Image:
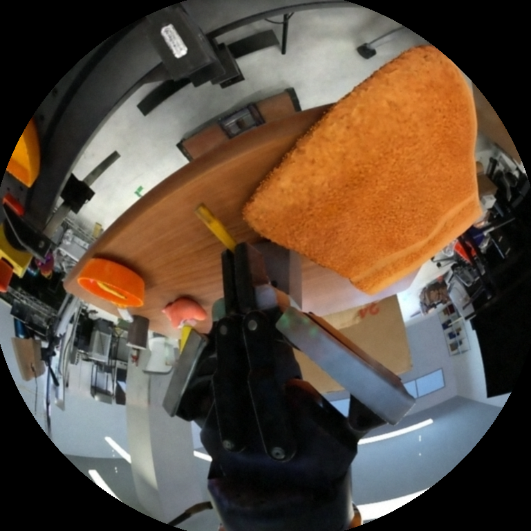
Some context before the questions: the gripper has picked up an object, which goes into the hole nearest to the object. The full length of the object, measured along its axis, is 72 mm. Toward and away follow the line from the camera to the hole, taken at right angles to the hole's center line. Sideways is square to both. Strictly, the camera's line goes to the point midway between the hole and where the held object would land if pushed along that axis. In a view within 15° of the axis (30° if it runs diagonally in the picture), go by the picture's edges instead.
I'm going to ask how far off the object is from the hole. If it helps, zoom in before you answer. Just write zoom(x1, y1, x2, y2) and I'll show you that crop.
zoom(230, 230, 330, 330)
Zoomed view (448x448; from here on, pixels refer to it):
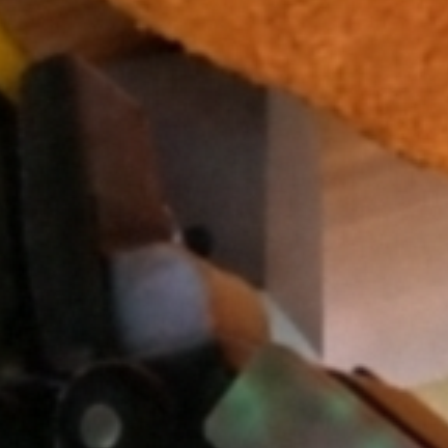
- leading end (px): (177, 246)
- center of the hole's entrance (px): (193, 245)
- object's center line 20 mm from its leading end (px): (108, 172)
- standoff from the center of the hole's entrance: 7.4 mm
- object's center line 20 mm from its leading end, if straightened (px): (120, 185)
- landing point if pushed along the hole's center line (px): (195, 265)
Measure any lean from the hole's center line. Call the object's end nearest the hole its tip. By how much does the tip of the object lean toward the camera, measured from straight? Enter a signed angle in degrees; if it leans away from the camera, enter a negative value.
10°
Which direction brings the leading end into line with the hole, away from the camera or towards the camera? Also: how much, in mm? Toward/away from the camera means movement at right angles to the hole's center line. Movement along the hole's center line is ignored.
3.0 mm away
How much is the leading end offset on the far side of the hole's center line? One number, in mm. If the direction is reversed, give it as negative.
-3.0
